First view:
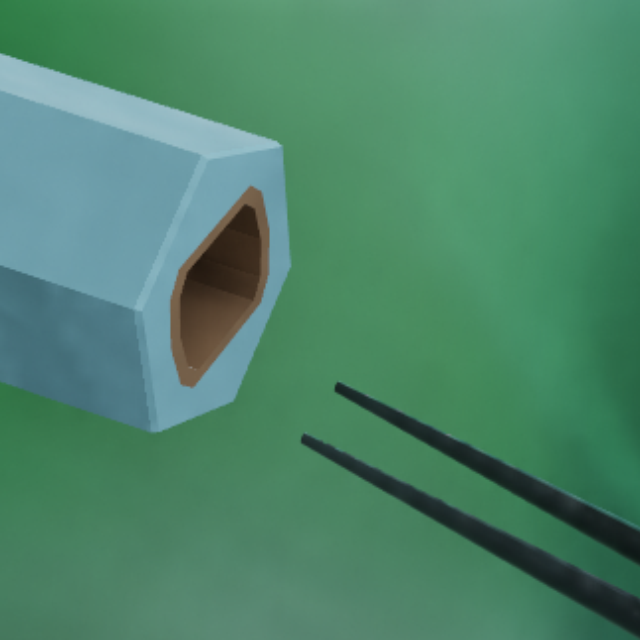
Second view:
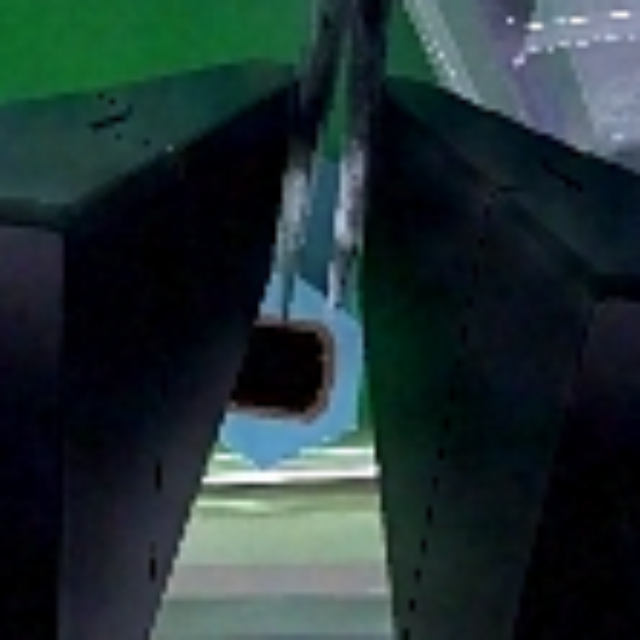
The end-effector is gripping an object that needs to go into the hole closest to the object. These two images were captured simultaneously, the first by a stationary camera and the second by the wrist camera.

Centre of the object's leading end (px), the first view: (319, 411)
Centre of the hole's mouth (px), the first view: (221, 287)
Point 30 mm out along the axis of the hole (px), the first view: (546, 393)
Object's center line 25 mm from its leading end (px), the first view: (576, 548)
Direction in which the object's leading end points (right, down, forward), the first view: [-0.88, -0.47, -0.08]
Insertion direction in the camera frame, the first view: [-0.94, -0.31, 0.11]
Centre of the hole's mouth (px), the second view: (273, 367)
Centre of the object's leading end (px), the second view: (306, 318)
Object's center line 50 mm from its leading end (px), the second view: (325, 186)
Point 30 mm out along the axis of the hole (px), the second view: (269, 376)
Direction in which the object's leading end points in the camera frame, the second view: [-0.04, 0.28, 0.96]
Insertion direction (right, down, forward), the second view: [-0.01, 0.03, 1.00]
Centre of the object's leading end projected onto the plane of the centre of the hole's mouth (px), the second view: (306, 317)
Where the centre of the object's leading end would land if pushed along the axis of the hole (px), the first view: (207, 374)
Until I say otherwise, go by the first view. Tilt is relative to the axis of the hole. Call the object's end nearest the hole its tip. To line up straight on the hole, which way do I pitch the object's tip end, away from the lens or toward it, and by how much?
Away from the lens, 11°
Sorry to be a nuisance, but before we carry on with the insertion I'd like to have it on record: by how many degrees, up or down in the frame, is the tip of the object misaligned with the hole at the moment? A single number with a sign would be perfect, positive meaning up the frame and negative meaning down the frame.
+10°
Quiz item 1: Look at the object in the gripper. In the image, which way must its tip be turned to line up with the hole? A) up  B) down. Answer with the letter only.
B
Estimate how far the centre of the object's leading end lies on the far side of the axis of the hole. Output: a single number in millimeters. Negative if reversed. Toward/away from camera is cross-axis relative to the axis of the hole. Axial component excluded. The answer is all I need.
+3
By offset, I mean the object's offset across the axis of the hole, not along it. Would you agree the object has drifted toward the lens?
No
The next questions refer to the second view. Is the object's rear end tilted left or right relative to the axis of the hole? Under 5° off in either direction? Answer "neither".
neither
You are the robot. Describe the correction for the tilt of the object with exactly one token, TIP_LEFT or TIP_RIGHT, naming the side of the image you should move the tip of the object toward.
TIP_RIGHT
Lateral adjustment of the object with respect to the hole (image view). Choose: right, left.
Left
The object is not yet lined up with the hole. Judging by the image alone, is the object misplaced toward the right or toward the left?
Toward the right
